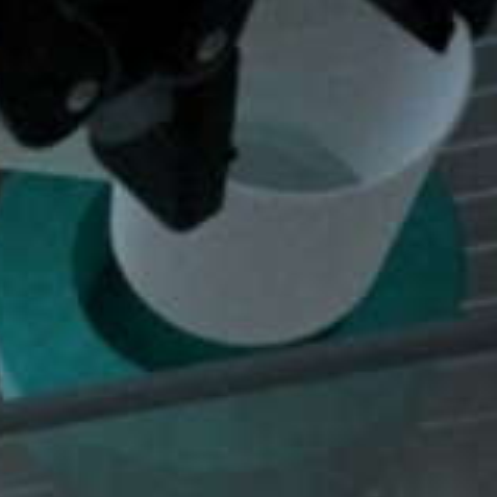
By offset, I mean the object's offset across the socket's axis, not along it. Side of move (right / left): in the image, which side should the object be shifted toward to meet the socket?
Left
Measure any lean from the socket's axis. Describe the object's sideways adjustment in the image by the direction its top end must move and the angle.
Left, 6°
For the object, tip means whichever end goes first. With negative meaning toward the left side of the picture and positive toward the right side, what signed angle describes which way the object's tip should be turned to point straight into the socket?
+6°
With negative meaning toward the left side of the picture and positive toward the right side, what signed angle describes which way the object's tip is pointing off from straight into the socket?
-6°
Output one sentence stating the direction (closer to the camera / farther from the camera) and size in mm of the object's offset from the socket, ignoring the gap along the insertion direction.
The object is 4 mm farther from the camera.
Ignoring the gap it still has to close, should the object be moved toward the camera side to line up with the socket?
Yes
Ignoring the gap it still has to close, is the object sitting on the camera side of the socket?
No
